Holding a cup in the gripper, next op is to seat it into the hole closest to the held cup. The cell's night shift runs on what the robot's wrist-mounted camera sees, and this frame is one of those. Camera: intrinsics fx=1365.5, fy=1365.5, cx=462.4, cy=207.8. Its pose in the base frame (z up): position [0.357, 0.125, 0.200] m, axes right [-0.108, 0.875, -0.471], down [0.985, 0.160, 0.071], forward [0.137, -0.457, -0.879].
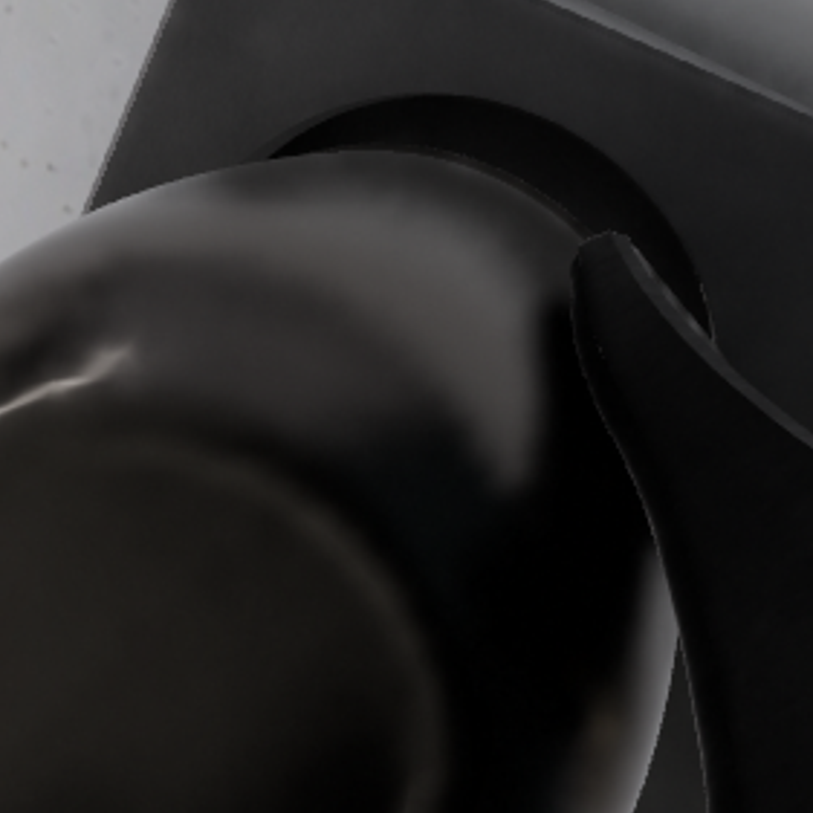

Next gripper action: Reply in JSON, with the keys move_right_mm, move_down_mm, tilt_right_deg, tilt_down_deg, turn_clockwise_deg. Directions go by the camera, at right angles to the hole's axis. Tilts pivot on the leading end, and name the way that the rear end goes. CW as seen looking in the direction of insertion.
{"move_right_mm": 3.4, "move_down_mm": -4.0, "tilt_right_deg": 4, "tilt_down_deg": -5, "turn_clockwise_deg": 0}
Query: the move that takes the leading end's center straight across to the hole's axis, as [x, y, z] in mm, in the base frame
[-4.4, 2.6, -1.3]
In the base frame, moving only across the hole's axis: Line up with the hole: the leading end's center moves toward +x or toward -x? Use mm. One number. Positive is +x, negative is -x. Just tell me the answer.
-4.4
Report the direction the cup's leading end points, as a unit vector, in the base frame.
[-0.04, -0.30, -0.95]
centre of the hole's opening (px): (426,383)
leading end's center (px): (391,424)
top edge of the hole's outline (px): (425,92)
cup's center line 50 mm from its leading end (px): (253,597)
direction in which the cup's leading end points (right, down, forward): [0.19, -0.15, 0.97]
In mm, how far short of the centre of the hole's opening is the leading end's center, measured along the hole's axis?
Can't tell exactly when looking along the axis: roughly 0 to 15 mm. A side view would help.
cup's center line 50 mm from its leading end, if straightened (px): (294,550)
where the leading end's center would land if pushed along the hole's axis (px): (399,413)
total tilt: 7°
